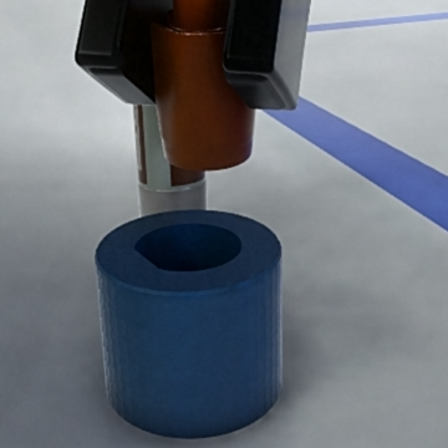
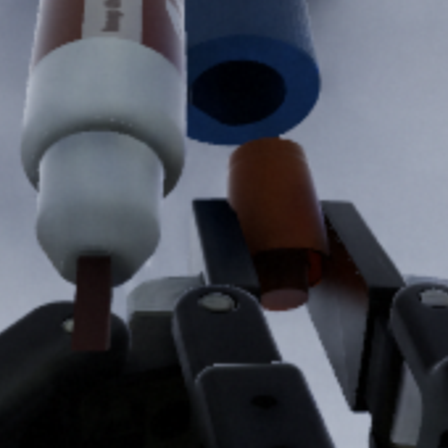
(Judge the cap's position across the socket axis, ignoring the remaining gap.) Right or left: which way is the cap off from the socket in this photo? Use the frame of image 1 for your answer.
It's off to the right.
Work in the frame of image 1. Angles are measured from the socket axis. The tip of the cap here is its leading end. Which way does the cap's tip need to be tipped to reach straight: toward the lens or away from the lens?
Toward the lens, by 5°.
